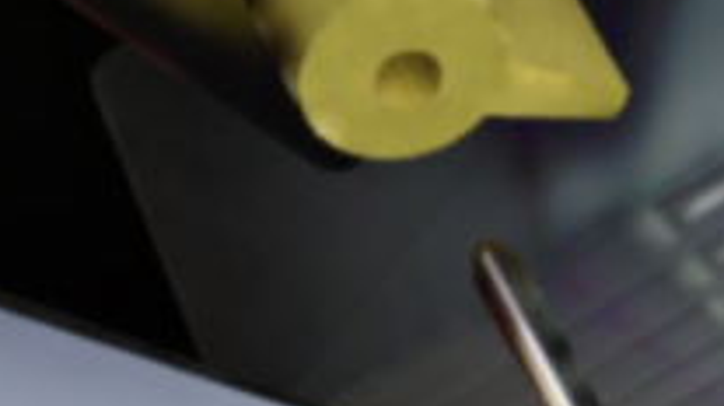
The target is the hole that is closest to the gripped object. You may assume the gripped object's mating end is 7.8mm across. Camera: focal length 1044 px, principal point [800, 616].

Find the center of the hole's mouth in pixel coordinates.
[408, 79]
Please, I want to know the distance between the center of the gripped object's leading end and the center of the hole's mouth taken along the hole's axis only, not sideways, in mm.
32
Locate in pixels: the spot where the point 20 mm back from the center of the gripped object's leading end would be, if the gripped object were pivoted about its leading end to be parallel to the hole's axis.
[542, 356]
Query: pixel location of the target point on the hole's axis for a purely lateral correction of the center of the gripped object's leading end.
[493, 241]
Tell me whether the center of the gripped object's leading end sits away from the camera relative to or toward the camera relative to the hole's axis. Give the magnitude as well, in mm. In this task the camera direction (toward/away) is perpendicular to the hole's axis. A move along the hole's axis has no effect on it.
1 mm away
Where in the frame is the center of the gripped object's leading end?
[486, 249]
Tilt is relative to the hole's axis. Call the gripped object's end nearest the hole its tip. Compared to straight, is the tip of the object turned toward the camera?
No
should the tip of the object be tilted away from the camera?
no
